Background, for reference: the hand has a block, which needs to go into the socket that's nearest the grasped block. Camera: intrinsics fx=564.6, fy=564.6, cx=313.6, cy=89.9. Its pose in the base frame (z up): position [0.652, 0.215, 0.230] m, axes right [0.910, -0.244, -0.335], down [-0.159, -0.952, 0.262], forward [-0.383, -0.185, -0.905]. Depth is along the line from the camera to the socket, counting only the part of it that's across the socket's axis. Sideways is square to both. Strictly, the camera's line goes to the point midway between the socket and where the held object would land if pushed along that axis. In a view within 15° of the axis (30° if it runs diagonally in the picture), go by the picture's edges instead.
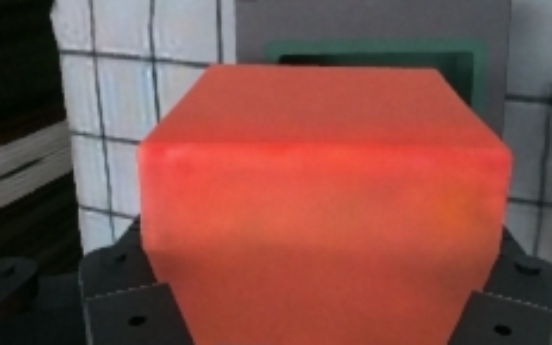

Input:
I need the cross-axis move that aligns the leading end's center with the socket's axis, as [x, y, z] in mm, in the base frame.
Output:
[20.2, -6.2, -10.5]
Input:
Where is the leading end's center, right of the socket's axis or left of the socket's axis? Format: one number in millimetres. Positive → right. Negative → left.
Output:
-20.2
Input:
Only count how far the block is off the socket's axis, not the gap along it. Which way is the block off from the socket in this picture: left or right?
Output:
left
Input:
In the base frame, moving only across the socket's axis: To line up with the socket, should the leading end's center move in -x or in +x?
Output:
+x
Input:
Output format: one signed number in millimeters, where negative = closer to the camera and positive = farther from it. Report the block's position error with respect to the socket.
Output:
-12.2
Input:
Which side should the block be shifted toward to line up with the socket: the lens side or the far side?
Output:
the far side
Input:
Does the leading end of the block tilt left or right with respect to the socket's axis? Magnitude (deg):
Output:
Right, 9.4 degrees
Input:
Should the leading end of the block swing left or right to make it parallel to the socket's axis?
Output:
Left
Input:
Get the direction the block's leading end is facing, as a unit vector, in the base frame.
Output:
[-0.31, 0.08, -0.95]
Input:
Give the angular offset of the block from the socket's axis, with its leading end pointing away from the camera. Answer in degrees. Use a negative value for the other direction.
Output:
-0.2
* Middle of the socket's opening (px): (376, 149)
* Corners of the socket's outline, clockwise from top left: (278, 54), (474, 50), (464, 233), (281, 244)
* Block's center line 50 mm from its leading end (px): (319, 260)
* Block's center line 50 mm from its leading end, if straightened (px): (349, 243)
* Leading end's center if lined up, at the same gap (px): (392, 169)
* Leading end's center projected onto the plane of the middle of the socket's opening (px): (311, 150)
